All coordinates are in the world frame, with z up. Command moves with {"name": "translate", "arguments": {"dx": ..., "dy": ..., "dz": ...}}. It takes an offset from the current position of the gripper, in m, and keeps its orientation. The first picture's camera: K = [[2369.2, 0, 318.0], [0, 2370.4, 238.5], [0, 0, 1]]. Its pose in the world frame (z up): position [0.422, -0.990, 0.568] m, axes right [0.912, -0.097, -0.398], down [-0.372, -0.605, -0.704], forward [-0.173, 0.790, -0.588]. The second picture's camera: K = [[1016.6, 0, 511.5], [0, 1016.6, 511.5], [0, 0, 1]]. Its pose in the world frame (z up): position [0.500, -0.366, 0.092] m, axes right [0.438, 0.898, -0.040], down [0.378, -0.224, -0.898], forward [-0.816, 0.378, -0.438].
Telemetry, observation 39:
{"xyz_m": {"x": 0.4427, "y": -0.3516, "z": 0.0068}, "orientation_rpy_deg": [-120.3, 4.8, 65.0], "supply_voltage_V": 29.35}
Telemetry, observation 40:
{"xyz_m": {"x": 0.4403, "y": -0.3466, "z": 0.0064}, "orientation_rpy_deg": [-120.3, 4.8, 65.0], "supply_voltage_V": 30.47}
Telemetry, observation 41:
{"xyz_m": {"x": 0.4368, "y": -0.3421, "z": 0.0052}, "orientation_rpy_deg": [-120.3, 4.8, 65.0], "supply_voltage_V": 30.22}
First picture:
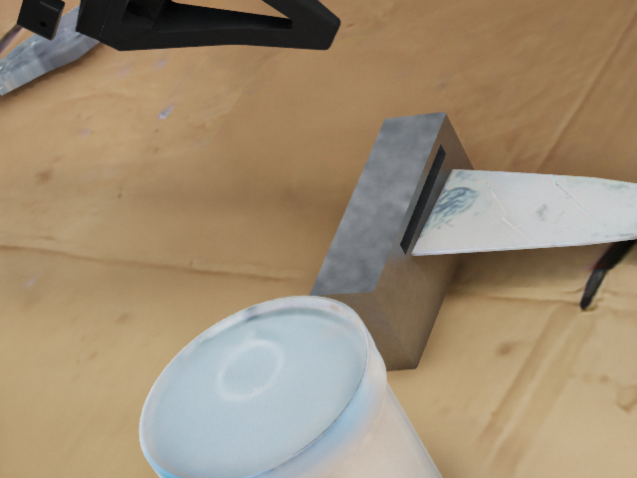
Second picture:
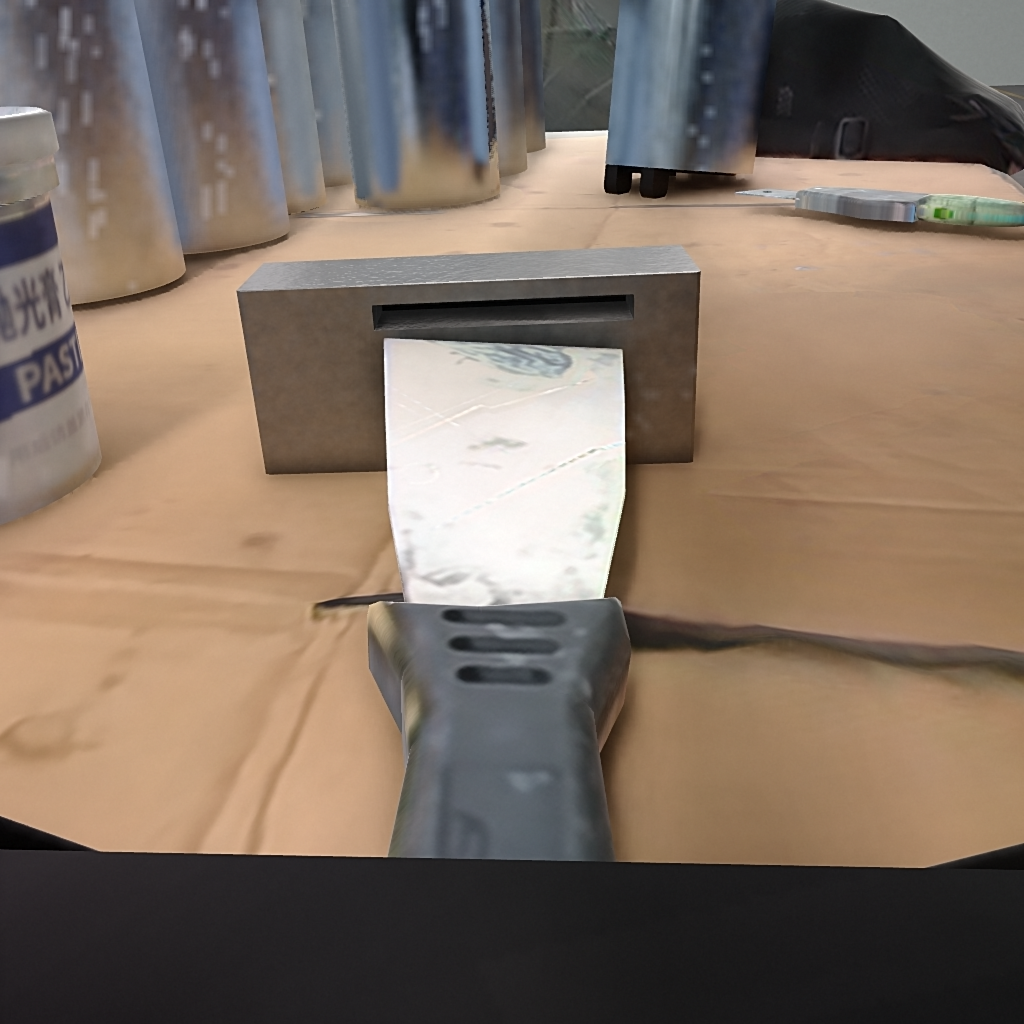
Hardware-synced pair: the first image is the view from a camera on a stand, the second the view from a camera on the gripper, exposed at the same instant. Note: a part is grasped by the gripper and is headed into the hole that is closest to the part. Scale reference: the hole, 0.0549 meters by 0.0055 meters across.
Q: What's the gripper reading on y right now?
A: -0.3421

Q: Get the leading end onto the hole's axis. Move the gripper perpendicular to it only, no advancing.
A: {"name": "translate", "arguments": {"dx": 0.0001, "dy": 0.0002, "dz": 0.0069}}
